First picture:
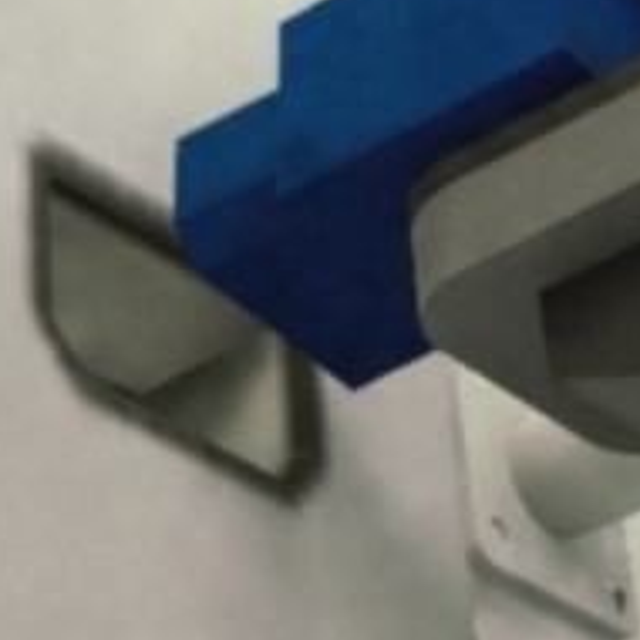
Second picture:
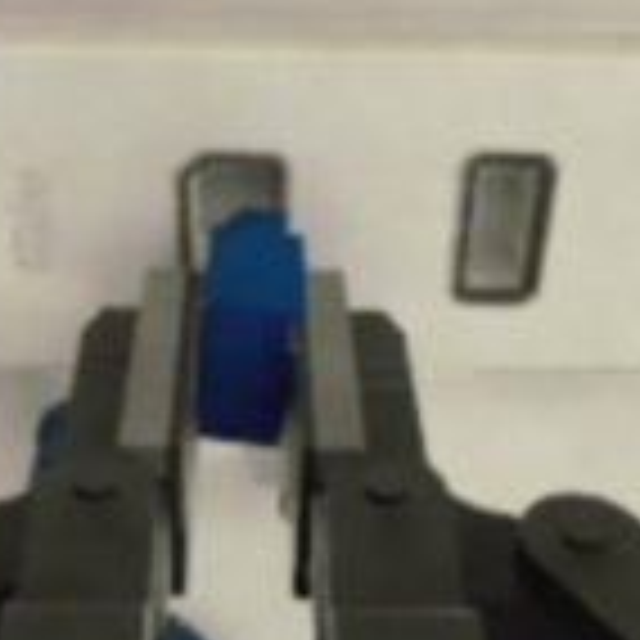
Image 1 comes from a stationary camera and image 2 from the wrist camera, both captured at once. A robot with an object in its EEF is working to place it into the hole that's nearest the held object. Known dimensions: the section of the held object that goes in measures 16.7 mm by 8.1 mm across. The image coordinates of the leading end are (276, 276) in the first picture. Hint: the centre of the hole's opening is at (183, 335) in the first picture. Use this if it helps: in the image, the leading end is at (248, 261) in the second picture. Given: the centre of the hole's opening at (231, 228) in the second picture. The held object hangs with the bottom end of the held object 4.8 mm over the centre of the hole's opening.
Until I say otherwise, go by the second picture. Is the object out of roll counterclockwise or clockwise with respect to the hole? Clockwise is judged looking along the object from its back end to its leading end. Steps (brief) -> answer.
Across its leading end, its midline runs from (219, 257) to (277, 264)
Matched to the hole, that would run from (219, 260) to (277, 261)
So it's rolled about 8° clockwise
Answer: Clockwise
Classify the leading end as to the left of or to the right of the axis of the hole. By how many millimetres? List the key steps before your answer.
Leading end at (248, 261), hole at (231, 228)
Gap along the axis ≈ 4.8 mm
Pushed straight in, it lands at (248, 242)
Its miss has a component of 17.8 px right
Scale that way ≈ 7.21 px/mm
Offset = 17.8 / 7.21 = 2.5 mm
Answer: Right, 2.5 mm
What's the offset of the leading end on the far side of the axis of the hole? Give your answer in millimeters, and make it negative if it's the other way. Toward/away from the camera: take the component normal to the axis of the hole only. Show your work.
The second picture: leading end at (248, 261), hole at (231, 228)
The first picture: leading end at (276, 276), hole at (183, 335)
Let g be the gap along the axis, d the offset away from the second picture's camera, and s the offset to the right in the second picture
s ≈ 2.5 mm
In the second picture it looks 4.2 mm out along the axis: 0.51 g + 0.86 d - 0.01 s = 4.2
In the first picture it looks 5.8 mm out along the axis: 0.85 g + 0.4 d + 0.35 s = 5.8
Solving: g = 4.8 mm, d = 2.0 mm
Answer: 2.0
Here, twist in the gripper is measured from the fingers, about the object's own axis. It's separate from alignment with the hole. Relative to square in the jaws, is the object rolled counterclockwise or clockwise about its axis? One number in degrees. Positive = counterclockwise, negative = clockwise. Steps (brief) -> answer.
Across its leading end, its midline runs from (219, 257) to (277, 264)
Square in the fingers, that would run from (219, 260) to (277, 261)
So it's rolled about 8° clockwise
Answer: -8
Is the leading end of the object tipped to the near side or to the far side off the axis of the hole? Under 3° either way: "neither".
neither
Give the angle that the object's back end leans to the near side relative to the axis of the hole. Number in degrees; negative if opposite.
-1
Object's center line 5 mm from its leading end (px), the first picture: (350, 238)
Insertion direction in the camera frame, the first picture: [-0.80, 0.40, 0.44]
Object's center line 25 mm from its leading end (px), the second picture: (243, 372)
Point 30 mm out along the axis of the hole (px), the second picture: (225, 356)
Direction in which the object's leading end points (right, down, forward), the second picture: [0.04, -0.61, 0.79]
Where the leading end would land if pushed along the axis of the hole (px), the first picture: (207, 313)
